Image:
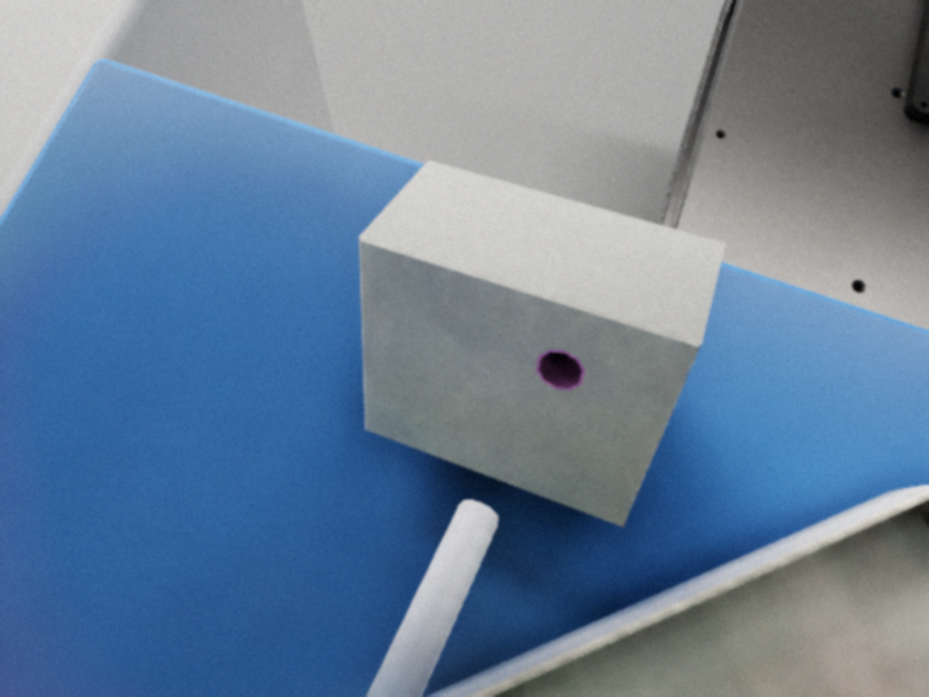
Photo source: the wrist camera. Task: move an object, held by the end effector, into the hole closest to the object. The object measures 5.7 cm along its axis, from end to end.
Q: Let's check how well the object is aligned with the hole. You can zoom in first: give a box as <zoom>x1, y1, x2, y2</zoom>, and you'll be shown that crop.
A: <zoom>200, 117, 780, 697</zoom>
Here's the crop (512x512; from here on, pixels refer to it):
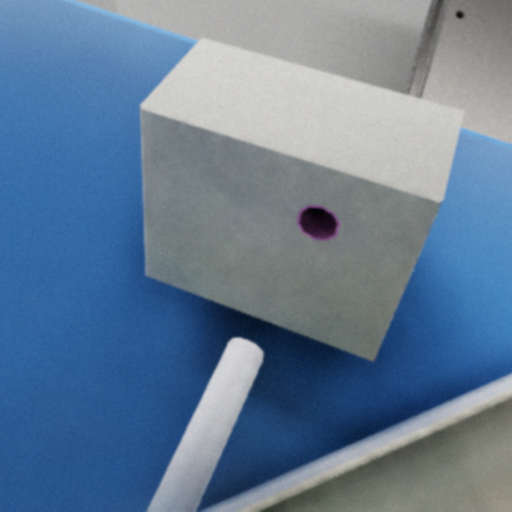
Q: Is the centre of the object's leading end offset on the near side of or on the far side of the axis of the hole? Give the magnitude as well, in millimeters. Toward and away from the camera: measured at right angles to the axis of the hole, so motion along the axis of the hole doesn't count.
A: Near side, 4.1 mm
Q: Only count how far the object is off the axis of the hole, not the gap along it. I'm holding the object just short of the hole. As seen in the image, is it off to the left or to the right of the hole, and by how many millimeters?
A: To the left, 2.3 mm
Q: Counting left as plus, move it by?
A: -2.3 mm
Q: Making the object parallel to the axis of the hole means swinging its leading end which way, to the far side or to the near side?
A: Far side
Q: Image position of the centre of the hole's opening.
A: (318, 223)
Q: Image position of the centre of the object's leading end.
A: (248, 344)
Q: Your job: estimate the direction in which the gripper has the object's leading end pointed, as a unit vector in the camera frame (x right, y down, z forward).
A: [0.42, -0.77, 0.48]
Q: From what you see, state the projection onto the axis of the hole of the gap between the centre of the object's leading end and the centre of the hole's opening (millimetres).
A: 34.7 mm
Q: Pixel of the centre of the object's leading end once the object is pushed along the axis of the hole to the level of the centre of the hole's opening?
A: (313, 204)
